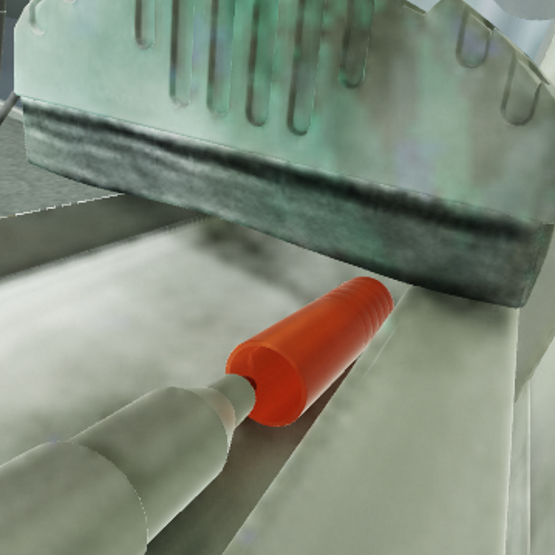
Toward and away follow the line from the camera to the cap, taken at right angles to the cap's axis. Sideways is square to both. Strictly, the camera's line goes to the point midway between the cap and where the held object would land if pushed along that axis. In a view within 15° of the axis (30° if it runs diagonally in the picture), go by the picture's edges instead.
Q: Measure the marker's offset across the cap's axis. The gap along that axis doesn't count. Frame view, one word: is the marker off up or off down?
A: up
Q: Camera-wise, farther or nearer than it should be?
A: Nearer
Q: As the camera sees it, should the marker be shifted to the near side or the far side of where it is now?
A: the far side
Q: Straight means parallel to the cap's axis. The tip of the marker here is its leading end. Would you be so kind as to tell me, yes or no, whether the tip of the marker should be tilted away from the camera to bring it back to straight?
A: No
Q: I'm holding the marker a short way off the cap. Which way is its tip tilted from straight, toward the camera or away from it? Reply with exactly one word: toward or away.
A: away
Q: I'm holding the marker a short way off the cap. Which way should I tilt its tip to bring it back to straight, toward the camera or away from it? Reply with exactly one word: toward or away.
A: toward
